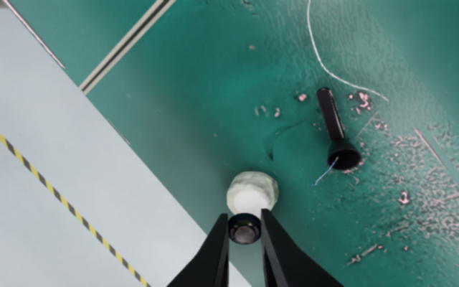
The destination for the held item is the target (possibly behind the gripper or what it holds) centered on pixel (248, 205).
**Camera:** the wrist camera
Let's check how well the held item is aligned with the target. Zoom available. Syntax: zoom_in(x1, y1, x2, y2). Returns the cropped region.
zoom_in(190, 140, 300, 250)
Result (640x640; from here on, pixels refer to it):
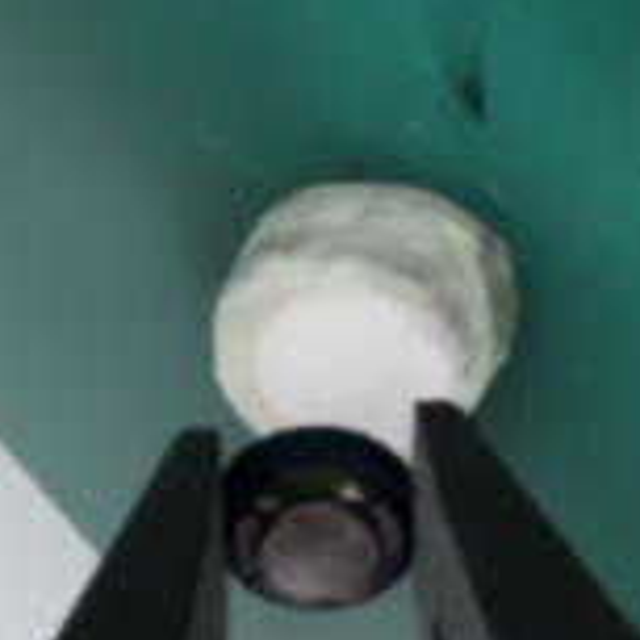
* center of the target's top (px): [342, 383]
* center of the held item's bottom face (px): [317, 506]
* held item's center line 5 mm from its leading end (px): [319, 555]
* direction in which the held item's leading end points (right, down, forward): [0.02, -0.44, 0.90]
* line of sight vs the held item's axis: 44°
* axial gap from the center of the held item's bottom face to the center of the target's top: 16.7 mm
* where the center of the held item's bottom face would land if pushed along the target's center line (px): [356, 368]
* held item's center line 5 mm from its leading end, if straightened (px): [303, 554]

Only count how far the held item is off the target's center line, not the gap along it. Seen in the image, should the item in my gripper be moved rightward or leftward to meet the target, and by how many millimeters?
Leftward, 0.8 mm

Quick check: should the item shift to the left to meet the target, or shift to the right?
It should shift to the left.

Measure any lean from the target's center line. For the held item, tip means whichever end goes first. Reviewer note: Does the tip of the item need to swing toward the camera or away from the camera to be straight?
The tip needs to swing 3° toward the camera.

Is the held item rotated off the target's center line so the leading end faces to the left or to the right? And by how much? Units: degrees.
left, 13°

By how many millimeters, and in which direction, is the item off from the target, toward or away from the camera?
2.0 mm toward the camera
